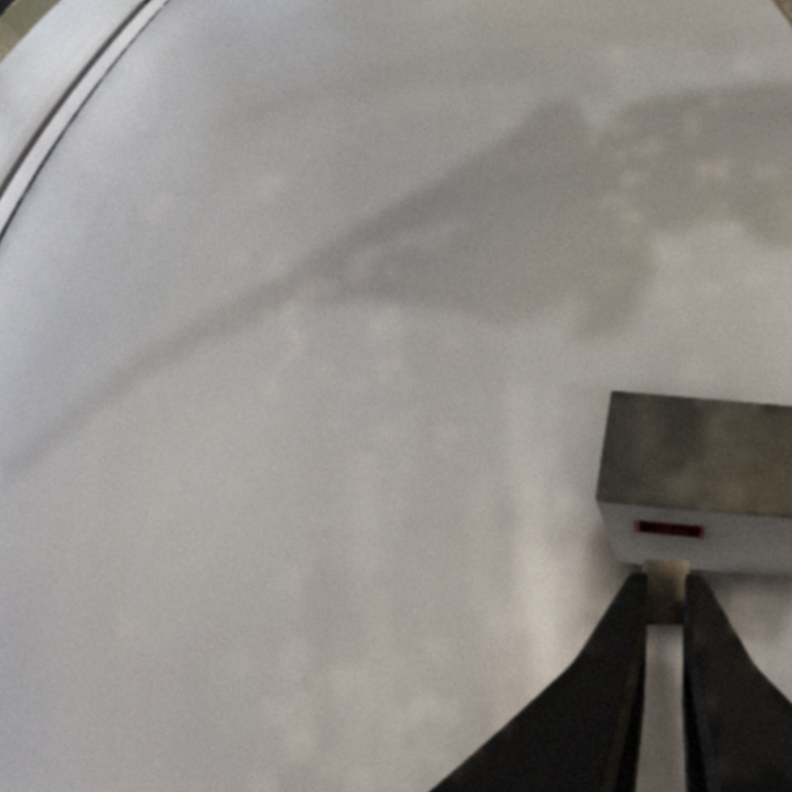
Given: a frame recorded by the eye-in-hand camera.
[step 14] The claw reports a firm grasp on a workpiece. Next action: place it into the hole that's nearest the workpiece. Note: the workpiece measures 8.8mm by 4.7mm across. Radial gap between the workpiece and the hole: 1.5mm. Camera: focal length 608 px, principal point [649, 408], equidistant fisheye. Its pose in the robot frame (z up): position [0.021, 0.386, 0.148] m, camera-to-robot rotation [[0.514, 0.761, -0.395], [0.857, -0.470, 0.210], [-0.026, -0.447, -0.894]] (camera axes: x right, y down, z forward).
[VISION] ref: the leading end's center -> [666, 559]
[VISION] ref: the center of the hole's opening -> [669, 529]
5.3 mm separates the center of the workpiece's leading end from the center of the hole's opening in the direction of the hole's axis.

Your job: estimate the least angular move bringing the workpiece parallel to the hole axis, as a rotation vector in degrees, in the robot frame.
[-10, -13, -4]
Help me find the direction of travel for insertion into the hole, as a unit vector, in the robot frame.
[-0.80, 0.60, 0.00]
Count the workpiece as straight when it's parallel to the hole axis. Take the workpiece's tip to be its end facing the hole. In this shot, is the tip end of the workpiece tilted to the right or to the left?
It's tilted to the left.
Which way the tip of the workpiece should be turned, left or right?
It should be turned to the right.
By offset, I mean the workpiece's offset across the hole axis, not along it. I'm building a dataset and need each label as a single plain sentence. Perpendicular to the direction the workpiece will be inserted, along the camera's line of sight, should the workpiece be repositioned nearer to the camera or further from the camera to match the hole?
It should be repositioned nearer to the camera.
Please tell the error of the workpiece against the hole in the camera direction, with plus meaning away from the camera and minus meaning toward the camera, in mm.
+2.6 mm
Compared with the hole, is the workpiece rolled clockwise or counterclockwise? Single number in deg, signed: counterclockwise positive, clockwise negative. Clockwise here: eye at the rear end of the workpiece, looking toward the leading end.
0
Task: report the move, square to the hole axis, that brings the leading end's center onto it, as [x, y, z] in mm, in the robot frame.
[0.0, 0.0, 2.6]
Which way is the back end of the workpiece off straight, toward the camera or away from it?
Away from the camera, by 16°.
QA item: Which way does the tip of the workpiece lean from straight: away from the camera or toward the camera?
The tip leans 16° toward the camera.
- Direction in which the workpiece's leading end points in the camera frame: [0.02, -0.98, 0.18]
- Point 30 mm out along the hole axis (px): [652, 687]
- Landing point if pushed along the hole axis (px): [669, 532]
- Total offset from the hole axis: 2.6 mm
